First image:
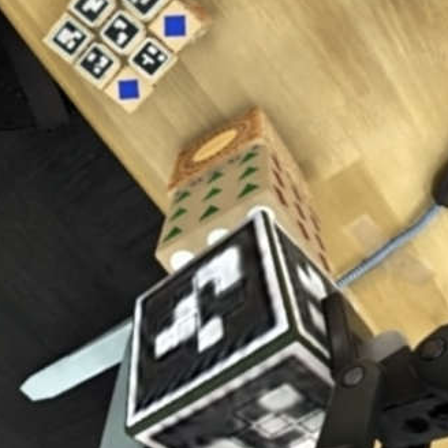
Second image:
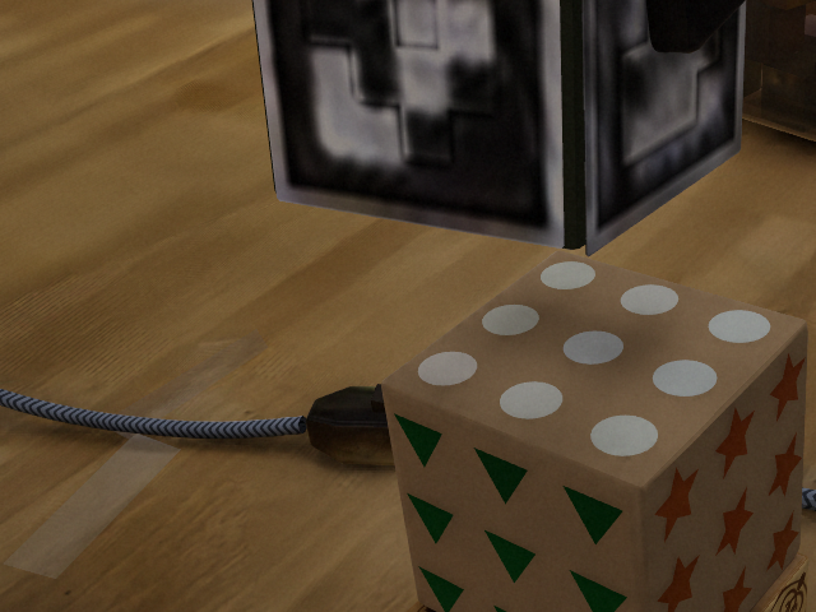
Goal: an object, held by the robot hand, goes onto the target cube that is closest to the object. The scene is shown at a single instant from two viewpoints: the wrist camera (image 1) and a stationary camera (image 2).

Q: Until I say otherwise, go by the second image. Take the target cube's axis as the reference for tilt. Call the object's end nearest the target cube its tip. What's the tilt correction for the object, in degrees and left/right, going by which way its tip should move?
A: 3° right

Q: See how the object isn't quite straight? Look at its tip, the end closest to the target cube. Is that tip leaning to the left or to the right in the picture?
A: Left

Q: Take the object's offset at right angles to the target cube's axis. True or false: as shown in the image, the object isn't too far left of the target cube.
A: False

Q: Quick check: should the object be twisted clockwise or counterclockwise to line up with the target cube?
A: clockwise

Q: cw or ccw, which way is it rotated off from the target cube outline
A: ccw

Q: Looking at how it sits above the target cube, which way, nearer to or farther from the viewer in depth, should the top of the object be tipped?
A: Toward the viewer

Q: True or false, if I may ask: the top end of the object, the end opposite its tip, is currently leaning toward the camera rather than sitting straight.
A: False

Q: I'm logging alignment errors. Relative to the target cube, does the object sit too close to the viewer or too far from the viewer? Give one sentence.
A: It sits too close to the viewer.

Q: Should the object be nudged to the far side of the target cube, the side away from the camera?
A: Yes
